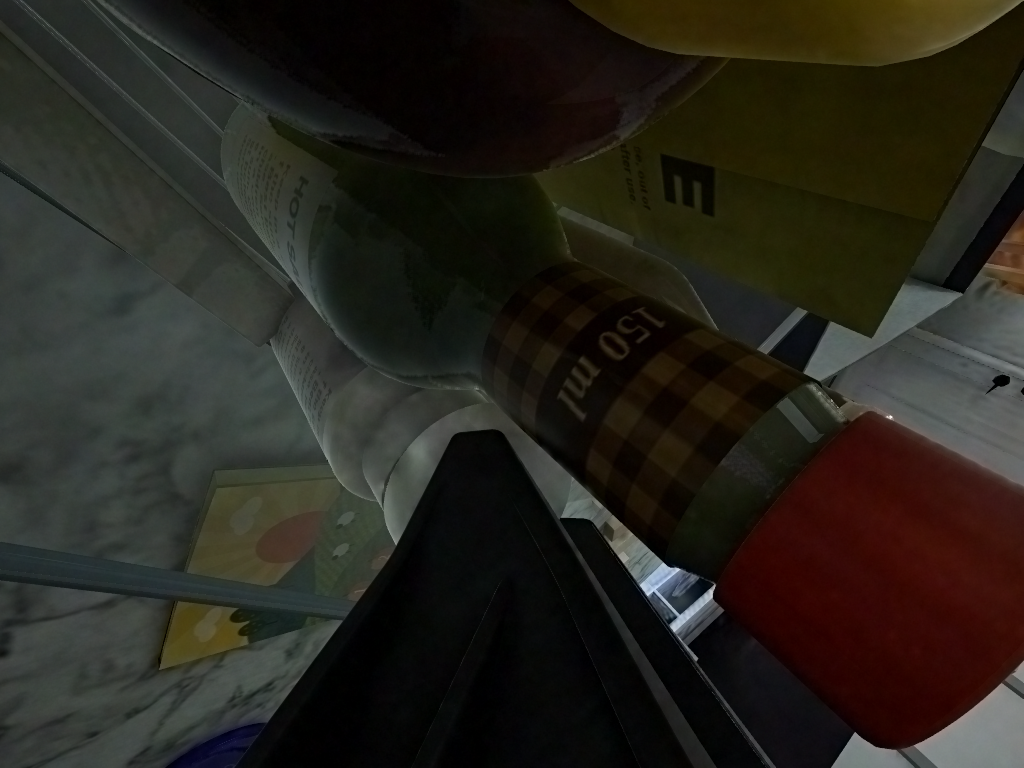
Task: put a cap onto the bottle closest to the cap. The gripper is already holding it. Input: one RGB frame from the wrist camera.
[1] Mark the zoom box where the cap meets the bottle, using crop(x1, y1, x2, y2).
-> crop(290, 330, 560, 600)
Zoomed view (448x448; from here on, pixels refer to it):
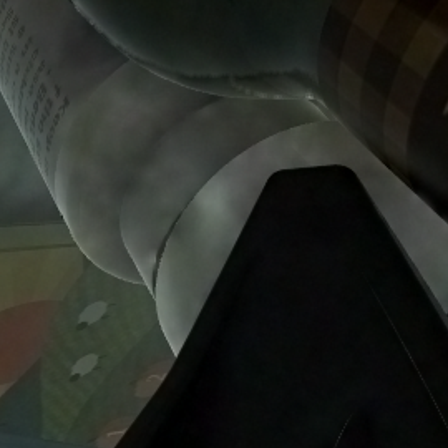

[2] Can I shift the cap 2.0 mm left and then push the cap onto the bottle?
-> Not yet. Swing the cap's rear end 9.4 deg to the far side, pivoting on its leading end. Then make that move, and push it straight on.

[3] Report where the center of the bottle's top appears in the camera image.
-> x=272, y=238

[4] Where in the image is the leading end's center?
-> x=298, y=251

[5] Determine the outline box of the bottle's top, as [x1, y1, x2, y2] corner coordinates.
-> [154, 136, 372, 332]

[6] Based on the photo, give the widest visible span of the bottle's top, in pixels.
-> 256

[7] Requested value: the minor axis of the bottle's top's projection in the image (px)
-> 147

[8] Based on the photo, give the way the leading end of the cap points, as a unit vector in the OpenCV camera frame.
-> [-0.53, -0.40, 0.75]

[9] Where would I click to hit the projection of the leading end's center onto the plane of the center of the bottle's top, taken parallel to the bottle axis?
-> x=282, y=231

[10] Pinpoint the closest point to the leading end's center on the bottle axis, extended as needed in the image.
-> x=287, y=259
